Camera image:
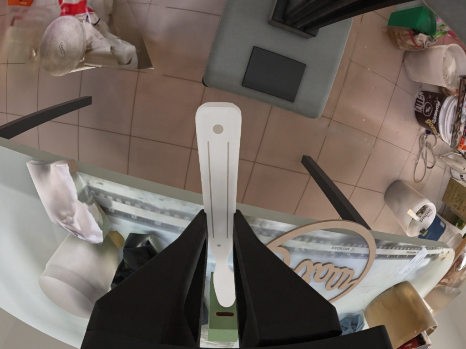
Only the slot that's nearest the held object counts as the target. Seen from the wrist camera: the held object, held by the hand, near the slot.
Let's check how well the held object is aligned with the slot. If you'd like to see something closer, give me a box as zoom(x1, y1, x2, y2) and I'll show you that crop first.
zoom(180, 249, 280, 349)
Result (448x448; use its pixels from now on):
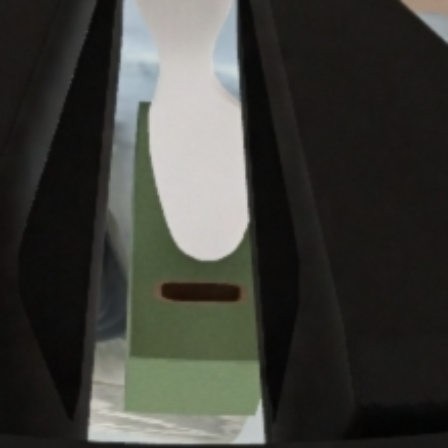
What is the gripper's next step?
Swing the held object's back end 4° to the right and 14° away from the viewer, pivoting on its leading end. Then guide it straight in.
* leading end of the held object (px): [207, 258]
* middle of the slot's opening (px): [201, 292]
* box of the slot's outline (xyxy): [161, 282, 240, 302]
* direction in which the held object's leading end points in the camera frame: [-0.02, 0.78, 0.62]
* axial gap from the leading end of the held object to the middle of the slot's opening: 15.8 mm
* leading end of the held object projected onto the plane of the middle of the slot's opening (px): [200, 292]
